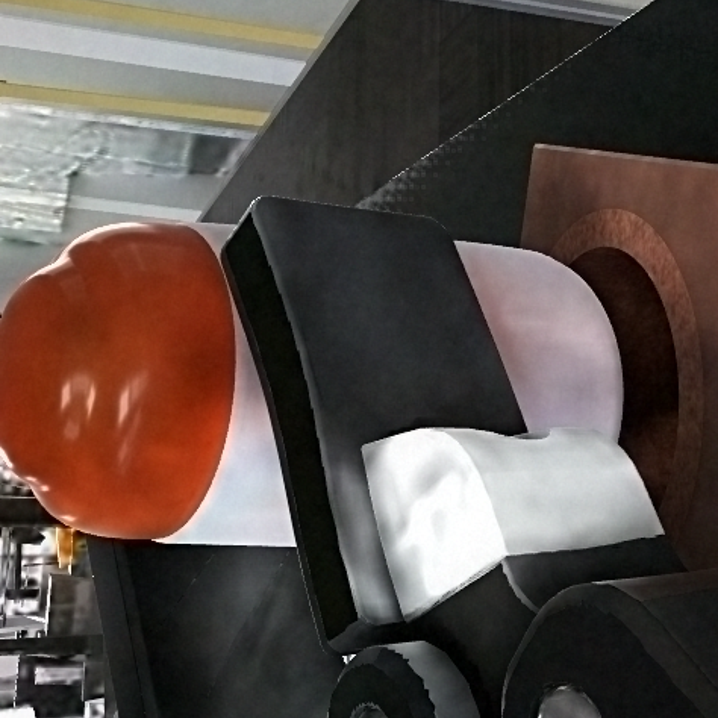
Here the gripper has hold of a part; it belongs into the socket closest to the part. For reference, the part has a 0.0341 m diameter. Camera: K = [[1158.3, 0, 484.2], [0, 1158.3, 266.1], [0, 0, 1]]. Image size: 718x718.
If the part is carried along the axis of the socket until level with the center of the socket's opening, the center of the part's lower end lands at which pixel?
x=593, y=399

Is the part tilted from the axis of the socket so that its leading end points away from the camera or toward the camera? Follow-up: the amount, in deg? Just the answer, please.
Away, 17°

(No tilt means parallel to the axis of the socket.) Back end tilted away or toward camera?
toward

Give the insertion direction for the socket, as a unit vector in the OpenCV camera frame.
[0.92, 0.08, 0.38]

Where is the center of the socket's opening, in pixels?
x=593, y=403

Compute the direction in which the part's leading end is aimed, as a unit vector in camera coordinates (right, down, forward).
[0.76, 0.11, 0.64]

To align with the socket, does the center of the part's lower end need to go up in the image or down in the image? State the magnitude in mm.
Down, 0.4 mm

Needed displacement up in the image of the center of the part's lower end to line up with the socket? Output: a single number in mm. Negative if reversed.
-0.4

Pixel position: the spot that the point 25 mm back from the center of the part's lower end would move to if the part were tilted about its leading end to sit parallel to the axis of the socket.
x=325, y=388

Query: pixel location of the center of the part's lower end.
x=531, y=396

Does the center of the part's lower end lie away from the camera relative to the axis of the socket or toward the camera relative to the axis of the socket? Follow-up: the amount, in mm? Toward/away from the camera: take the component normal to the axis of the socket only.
Toward, 0.2 mm

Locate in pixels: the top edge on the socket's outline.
x=597, y=246

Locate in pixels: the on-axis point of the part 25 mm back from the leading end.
x=355, y=388
